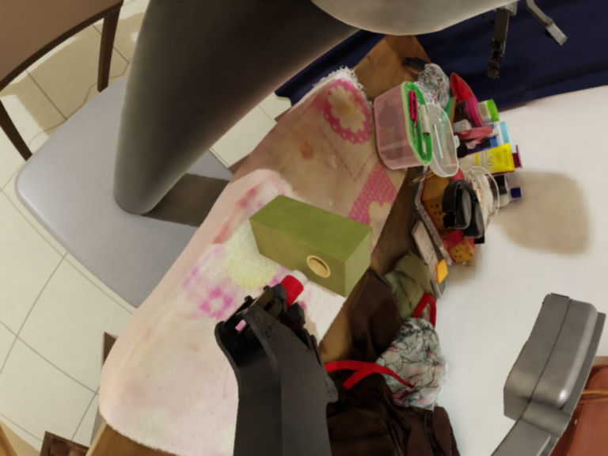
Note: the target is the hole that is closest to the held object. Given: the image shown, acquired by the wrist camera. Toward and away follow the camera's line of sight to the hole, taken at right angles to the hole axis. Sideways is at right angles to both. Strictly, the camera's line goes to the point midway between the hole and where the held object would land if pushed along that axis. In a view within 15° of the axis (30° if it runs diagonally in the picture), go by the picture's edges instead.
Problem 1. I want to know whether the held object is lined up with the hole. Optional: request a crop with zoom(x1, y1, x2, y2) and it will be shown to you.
zoom(260, 230, 360, 330)
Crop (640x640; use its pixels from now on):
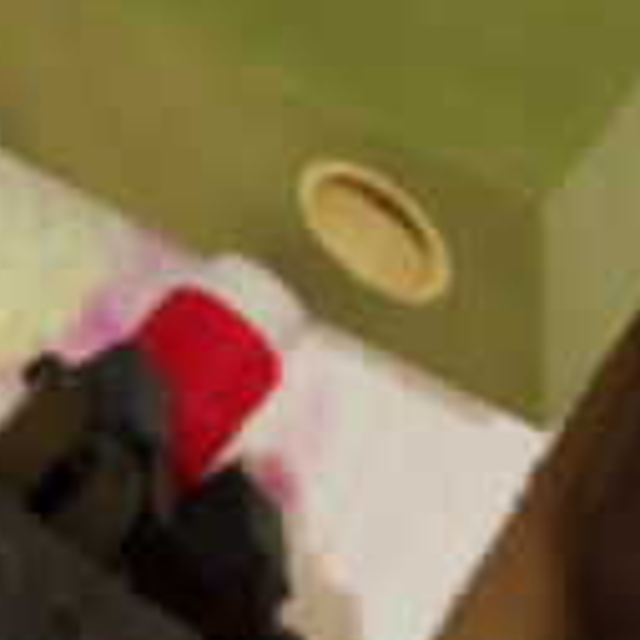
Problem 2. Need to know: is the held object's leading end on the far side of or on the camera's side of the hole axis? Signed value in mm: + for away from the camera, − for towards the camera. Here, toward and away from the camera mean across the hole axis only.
11.8
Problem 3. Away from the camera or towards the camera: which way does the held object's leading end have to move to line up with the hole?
Towards
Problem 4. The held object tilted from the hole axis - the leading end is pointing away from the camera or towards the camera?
Towards
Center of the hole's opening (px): (373, 233)
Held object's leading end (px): (262, 292)
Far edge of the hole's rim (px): (347, 260)
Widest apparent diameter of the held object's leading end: 115 px
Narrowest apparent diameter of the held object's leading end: 40 px
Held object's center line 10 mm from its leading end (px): (213, 349)
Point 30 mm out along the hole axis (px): (223, 398)
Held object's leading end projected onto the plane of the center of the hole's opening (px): (311, 239)
